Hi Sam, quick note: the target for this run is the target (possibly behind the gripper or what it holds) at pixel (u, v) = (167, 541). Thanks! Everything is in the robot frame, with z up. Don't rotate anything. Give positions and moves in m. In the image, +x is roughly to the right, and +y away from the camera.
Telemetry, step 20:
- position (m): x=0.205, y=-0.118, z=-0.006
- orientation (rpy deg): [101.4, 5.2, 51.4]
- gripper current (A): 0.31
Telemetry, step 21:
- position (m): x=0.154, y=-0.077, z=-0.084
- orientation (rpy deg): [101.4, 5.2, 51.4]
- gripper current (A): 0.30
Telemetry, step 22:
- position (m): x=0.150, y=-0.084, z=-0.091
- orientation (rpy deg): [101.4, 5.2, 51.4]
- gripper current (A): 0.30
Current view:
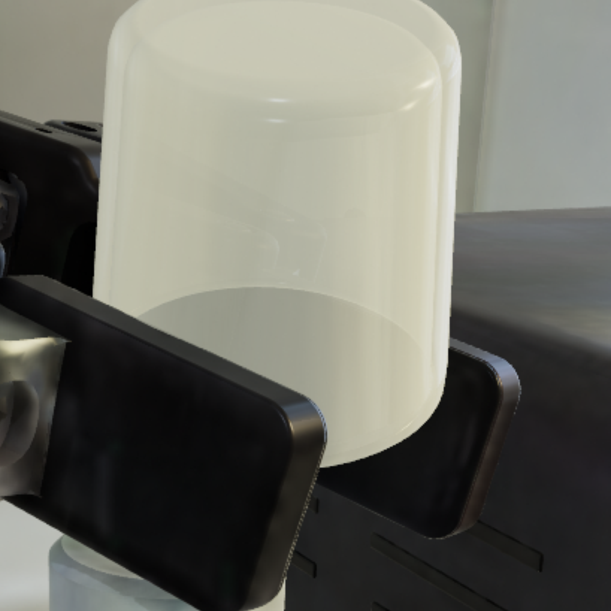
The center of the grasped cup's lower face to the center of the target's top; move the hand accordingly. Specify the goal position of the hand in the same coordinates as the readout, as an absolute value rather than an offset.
x=0.139, y=-0.088, z=-0.110
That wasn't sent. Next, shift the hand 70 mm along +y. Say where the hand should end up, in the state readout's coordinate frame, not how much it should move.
x=0.150, y=-0.014, z=-0.091
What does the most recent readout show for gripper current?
0.30 A
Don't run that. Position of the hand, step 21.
x=0.154, y=-0.077, z=-0.084
